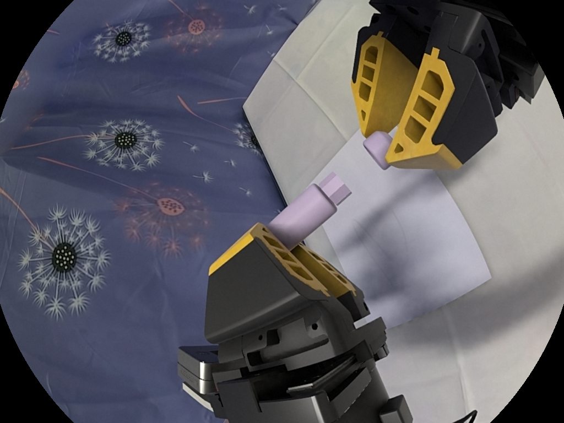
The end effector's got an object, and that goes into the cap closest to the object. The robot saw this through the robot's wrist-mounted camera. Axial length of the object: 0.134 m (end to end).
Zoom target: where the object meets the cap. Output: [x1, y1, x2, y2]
[250, 120, 410, 280]
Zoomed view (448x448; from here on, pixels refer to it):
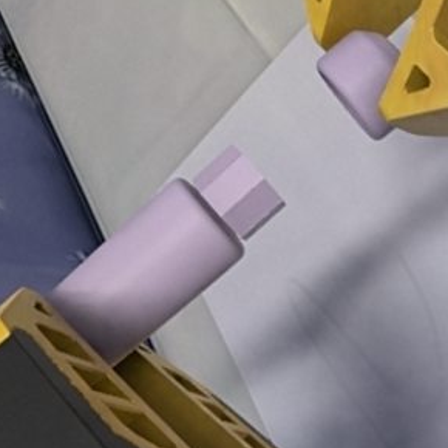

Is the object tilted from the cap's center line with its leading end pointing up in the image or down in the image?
Up

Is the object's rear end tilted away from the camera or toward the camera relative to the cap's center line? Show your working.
If it were straight, the object would be seen about 97° from end-on
It's seen about 89° from end-on
Its rear end leans 97 - 89 = 8° toward the camera, so its leading end points away from the camera
So: Toward
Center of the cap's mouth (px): [345, 103]
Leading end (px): [259, 174]
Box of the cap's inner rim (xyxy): [318, 69, 371, 137]
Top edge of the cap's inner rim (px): [317, 69]
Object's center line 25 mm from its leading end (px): [170, 254]
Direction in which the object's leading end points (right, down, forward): [0.70, -0.65, -0.29]
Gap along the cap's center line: 23.3 mm
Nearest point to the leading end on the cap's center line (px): [263, 169]
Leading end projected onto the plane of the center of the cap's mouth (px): [348, 102]
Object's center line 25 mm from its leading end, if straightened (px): [168, 245]
